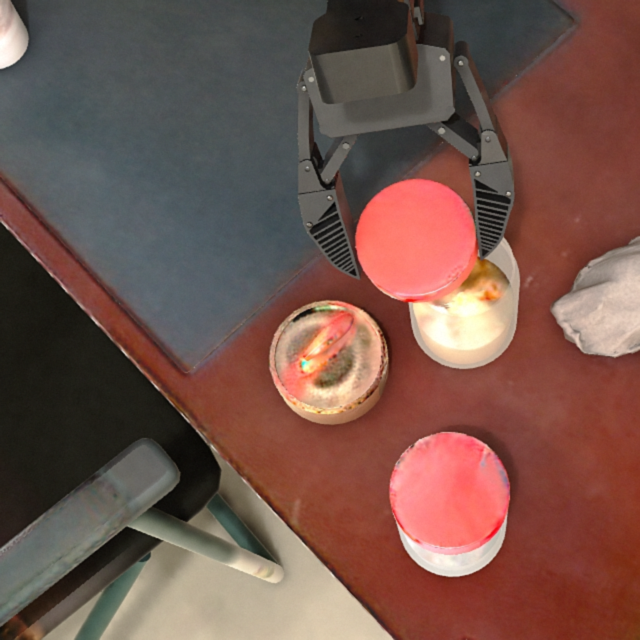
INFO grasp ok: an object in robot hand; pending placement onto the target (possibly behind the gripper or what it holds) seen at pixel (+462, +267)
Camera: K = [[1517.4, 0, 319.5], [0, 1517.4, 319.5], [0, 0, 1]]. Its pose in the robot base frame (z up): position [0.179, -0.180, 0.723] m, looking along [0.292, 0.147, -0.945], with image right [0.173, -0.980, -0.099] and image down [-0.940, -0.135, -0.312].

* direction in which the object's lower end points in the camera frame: [0.19, 0.19, 0.96]
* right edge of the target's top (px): (515, 263)

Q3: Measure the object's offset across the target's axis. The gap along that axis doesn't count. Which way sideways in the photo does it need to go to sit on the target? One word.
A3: right

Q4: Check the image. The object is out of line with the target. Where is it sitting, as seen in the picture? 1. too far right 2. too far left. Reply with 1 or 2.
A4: 2

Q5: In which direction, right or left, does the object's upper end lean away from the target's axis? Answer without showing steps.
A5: left

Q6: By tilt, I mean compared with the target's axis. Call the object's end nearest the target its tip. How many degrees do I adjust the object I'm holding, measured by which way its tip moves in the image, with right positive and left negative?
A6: -6°

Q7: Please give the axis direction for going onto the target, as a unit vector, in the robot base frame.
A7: [0.00, 0.00, -1.00]

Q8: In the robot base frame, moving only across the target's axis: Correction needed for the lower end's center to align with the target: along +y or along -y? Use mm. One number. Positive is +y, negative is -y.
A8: -25.8

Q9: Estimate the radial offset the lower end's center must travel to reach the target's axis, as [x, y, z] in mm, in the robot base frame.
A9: [0.2, -25.8, 0.0]
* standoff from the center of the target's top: 31.6 mm

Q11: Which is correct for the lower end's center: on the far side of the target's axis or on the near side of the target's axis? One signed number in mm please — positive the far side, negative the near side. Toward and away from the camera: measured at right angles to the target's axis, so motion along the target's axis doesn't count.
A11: 5.3

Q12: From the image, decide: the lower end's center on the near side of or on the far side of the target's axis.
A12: far side
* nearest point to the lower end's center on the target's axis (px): (461, 248)
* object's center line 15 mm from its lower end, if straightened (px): (417, 234)
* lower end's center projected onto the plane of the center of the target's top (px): (420, 262)

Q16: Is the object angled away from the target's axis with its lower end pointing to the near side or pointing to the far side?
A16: far side

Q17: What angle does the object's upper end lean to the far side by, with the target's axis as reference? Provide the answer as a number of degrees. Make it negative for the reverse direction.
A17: -7
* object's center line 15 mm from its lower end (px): (415, 237)
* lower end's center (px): (418, 243)
